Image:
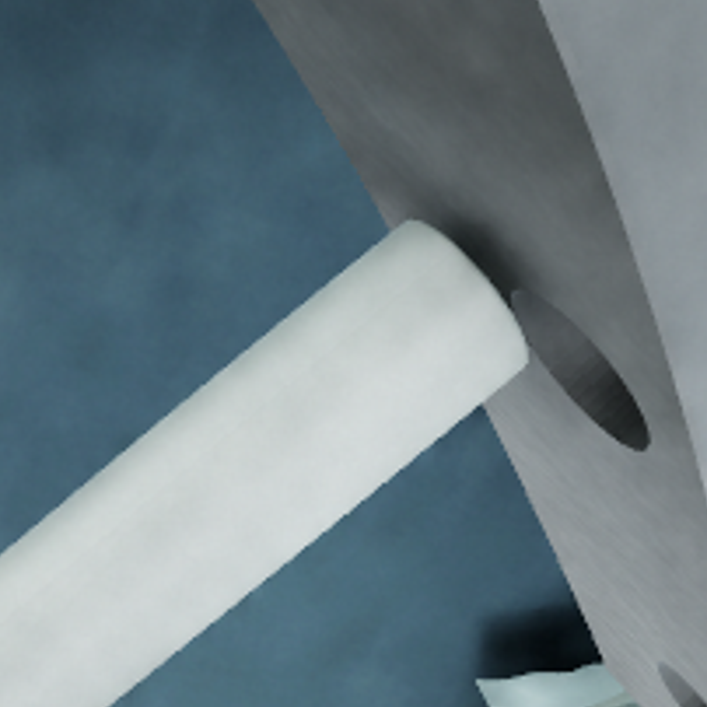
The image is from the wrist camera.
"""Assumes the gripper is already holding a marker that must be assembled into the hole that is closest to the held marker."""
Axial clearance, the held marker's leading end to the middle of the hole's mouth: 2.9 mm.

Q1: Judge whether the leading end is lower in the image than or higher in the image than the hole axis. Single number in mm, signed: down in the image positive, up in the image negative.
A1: -10.7
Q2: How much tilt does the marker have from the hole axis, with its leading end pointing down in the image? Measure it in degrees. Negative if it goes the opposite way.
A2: 1
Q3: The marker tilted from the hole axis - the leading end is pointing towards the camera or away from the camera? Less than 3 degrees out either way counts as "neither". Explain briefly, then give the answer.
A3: If it were straight, the marker would be seen about 76° from end-on
It's seen about 76° from end-on
Its back end leans 76 - 76 = 0°
Final answer: neither
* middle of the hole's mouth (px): x=579, y=370
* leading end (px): x=469, y=290
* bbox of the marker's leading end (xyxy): [408, 215, 532, 363]
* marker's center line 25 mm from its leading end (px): x=236, y=481
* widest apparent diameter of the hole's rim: 206 px
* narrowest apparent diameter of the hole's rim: 53 px
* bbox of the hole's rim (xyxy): [511, 289, 649, 451]
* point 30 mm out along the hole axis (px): x=306, y=604
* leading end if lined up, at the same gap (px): x=554, y=392
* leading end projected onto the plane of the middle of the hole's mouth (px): x=495, y=268
